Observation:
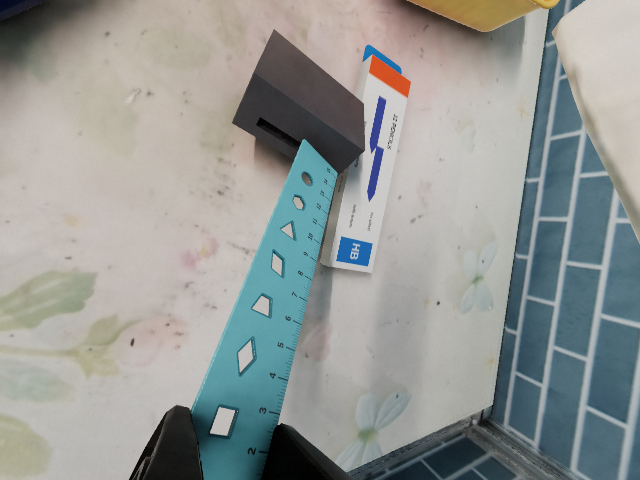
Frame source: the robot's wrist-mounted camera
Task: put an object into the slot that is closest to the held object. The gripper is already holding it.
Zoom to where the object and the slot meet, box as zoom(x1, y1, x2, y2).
zoom(180, 20, 490, 330)
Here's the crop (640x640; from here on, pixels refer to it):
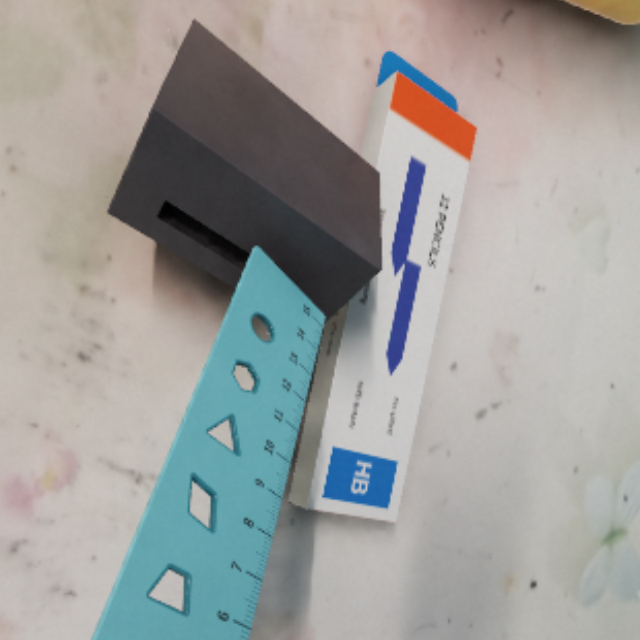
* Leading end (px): [291, 283]
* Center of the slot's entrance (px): [214, 242]
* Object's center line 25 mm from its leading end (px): [272, 341]
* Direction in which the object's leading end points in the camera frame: [0.19, -0.80, 0.57]
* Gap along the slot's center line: 11.0 mm
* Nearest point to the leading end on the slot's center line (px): [208, 266]
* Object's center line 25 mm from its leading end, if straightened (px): [283, 346]
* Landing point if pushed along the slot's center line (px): [294, 259]
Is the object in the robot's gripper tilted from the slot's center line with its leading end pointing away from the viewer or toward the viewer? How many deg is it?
2° away
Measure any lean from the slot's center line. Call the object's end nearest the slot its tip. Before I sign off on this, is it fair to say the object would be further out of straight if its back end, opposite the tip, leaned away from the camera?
No
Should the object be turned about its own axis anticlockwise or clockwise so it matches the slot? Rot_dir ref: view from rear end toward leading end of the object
Anticlockwise
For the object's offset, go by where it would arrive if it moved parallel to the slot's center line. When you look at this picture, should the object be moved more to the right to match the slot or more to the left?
left
